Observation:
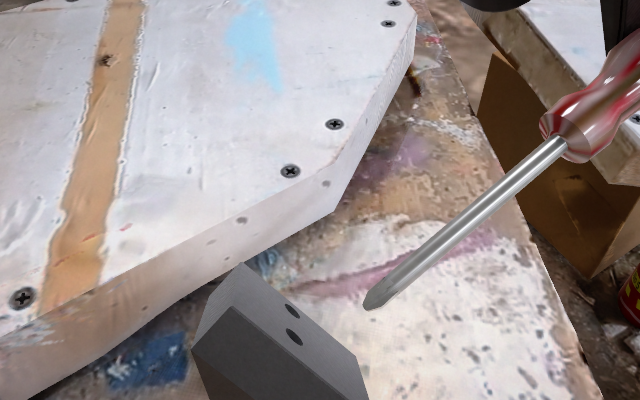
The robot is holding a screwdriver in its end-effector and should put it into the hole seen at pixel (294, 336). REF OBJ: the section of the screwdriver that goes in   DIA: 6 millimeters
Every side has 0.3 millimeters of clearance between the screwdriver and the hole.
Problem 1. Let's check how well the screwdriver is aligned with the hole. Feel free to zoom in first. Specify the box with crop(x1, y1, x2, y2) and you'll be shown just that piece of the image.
crop(270, 130, 540, 400)
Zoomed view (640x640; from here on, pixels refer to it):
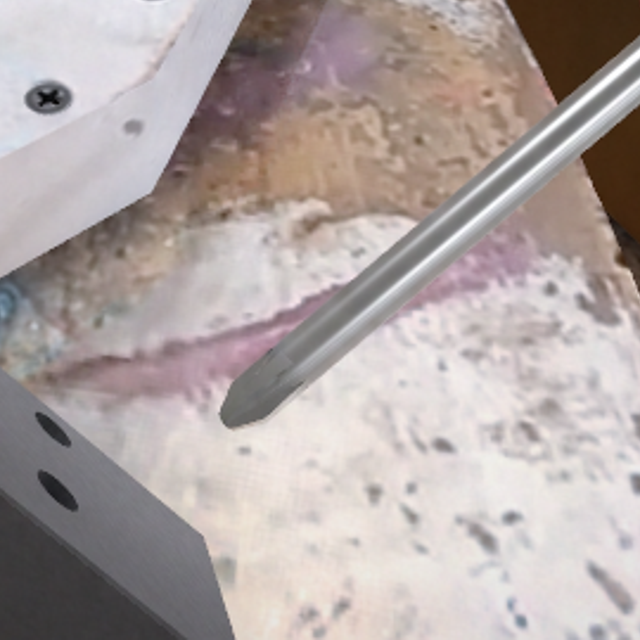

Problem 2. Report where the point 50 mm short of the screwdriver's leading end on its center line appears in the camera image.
(550, 146)

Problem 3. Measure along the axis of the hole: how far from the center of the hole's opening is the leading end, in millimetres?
20.4 mm

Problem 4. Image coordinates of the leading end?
(223, 424)

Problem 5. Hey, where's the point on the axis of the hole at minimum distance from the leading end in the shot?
(174, 366)

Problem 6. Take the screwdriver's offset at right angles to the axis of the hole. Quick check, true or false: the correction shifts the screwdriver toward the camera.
False

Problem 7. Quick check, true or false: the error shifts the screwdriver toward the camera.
True

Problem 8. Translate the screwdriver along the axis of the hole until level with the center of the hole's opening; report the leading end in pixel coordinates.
(101, 553)

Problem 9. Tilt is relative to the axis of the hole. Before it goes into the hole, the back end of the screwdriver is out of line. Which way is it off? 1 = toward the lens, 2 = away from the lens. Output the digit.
2

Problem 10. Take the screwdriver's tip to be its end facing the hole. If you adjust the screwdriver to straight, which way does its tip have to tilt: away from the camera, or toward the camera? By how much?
Away from the camera, 13 degrees

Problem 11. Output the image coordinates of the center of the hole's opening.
(57, 490)

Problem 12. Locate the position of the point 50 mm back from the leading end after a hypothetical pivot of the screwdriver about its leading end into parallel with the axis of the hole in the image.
(537, 93)

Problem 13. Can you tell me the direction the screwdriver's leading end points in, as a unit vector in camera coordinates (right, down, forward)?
[-0.77, 0.62, -0.12]

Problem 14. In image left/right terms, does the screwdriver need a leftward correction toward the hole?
Yes
